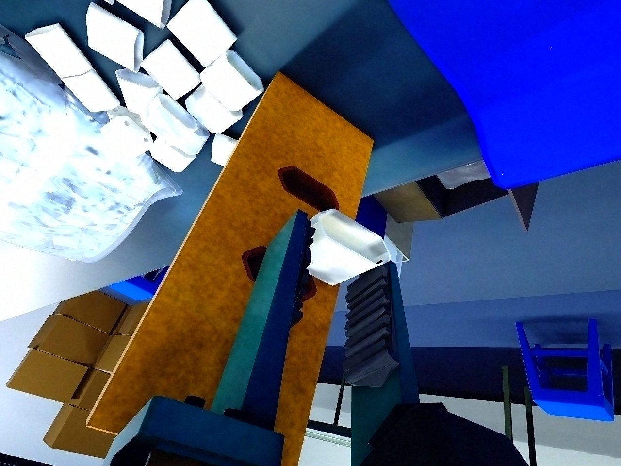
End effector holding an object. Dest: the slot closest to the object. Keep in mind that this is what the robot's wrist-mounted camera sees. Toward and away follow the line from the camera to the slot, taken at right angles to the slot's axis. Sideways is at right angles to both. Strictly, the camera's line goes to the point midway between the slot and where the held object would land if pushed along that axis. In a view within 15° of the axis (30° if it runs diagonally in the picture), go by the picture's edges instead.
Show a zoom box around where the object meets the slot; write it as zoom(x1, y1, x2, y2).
zoom(190, 170, 380, 360)
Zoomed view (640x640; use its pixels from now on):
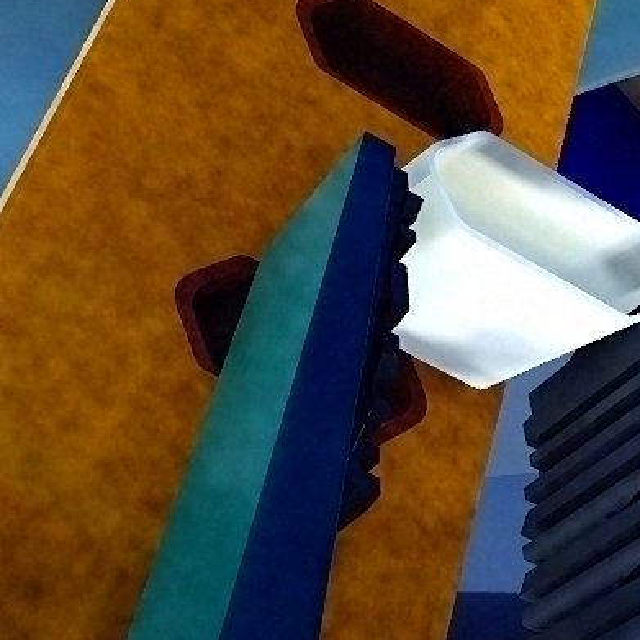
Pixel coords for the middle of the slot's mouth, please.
(306, 351)
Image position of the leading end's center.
(416, 309)
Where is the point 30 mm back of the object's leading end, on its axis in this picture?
(551, 231)
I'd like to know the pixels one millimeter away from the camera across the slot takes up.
5.7
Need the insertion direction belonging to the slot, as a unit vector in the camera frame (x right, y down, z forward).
[-0.51, 0.35, 0.78]
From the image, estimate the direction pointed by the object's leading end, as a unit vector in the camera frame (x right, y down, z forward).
[-0.50, 0.36, 0.78]
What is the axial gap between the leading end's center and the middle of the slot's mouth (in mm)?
30 mm
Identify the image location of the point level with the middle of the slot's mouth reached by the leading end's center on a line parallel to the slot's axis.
(316, 364)
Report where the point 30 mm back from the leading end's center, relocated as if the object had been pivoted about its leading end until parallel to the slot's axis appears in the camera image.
(553, 234)
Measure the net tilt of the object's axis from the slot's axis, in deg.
1 deg
